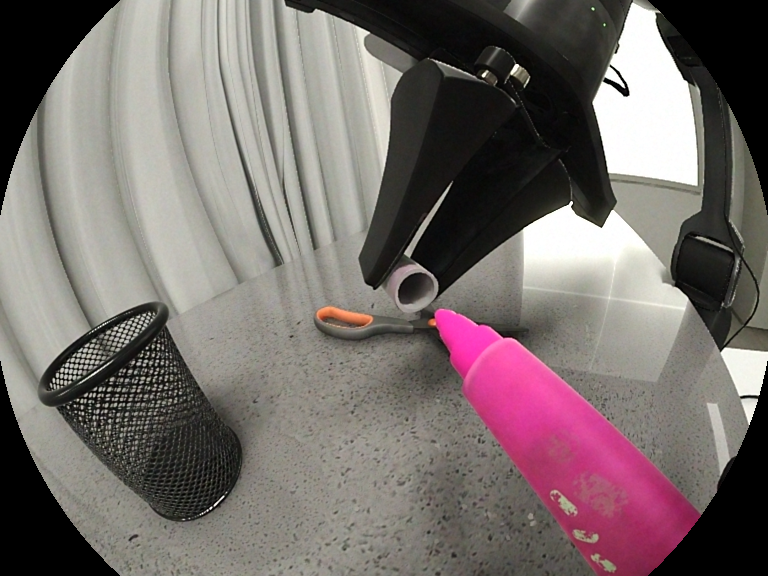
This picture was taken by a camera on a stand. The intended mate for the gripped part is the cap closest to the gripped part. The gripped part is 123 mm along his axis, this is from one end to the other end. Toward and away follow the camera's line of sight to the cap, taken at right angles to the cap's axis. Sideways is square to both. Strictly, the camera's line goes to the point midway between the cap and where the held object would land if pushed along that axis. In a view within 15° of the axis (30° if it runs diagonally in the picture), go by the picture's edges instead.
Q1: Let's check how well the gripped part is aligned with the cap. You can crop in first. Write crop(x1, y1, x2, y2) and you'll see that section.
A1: crop(370, 230, 510, 370)
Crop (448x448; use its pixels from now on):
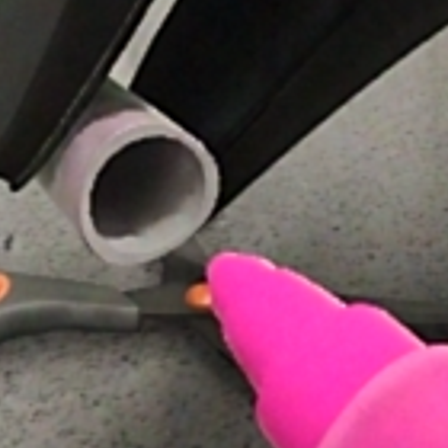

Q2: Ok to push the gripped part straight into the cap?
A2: Yes. It's lined up and straight, so guide it straight in.
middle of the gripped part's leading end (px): (218, 264)
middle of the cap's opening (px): (148, 196)
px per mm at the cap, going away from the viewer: 8.5
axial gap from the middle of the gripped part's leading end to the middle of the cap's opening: 1.51 cm
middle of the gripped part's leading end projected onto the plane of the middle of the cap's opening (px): (146, 194)
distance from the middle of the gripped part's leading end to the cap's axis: 0.04 cm
